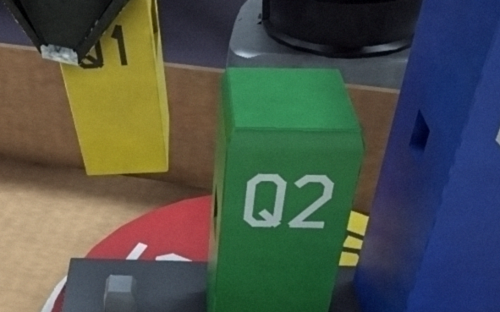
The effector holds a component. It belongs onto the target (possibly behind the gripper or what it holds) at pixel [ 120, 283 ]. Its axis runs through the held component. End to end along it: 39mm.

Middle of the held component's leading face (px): (129, 146)
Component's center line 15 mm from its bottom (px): (118, 80)
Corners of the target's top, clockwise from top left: (107, 273), (134, 273), (133, 293), (105, 292)
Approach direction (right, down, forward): [0.00, 0.79, 0.61]
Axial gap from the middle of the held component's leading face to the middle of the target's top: 35.7 mm
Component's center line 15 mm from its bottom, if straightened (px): (127, 71)
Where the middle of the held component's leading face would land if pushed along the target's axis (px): (132, 286)

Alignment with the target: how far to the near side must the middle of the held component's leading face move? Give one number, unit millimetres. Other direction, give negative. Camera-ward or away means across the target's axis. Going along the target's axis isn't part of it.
-1.0

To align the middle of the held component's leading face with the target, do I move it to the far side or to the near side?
Far side

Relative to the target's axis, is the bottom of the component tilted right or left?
Right

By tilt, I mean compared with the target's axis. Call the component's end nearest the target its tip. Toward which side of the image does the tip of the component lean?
Right

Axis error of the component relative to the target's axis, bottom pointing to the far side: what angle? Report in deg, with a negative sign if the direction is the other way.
9

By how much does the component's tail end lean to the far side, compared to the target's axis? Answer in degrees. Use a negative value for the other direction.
-9

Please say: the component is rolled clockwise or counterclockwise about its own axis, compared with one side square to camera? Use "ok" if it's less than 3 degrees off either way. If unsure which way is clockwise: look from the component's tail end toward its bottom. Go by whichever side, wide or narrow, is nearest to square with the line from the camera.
Clockwise

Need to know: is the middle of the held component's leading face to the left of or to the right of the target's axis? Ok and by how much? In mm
2.7 mm right

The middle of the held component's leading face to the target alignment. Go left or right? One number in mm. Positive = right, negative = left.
-2.7
